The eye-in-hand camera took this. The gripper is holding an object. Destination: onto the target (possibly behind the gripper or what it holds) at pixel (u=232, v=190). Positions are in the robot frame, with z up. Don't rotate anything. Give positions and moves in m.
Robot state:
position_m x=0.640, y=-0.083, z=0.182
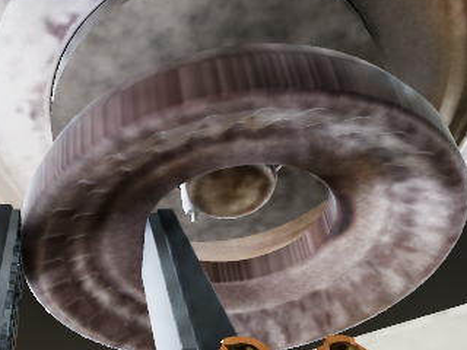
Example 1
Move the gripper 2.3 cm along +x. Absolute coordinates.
x=0.663, y=-0.083, z=0.182
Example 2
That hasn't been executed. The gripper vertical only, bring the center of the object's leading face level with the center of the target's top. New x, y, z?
x=0.640, y=-0.083, z=0.172
